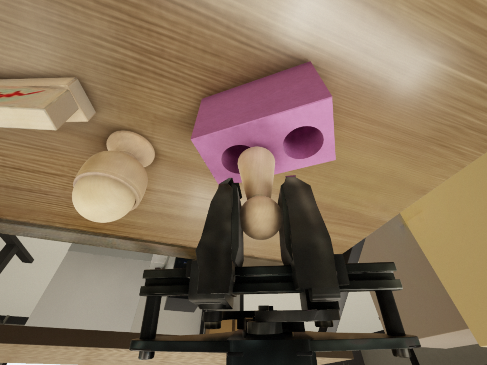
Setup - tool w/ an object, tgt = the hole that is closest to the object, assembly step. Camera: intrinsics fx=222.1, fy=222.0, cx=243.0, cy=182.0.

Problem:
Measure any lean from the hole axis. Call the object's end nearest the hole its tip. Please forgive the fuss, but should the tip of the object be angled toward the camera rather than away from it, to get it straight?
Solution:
Yes
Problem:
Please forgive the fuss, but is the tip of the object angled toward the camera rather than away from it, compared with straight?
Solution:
No
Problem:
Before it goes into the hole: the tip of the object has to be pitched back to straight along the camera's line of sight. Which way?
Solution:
Toward the lens
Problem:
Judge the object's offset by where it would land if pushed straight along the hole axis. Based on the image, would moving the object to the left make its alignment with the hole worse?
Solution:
No
